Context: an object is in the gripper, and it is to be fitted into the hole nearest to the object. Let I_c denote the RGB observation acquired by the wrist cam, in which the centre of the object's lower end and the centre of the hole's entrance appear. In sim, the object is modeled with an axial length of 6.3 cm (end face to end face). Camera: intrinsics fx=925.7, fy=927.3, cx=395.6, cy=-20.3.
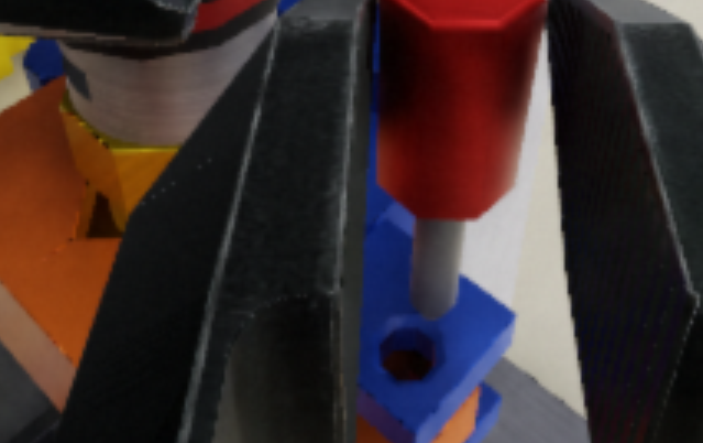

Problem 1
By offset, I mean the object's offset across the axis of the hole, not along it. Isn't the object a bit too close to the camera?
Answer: No
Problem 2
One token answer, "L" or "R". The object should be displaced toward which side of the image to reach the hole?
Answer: L
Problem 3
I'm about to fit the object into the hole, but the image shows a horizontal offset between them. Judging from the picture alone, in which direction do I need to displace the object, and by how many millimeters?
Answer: Left, 2.8 mm.
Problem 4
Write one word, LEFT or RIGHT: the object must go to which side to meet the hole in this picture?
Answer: LEFT
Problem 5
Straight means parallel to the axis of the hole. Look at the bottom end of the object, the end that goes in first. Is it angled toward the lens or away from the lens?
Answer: away
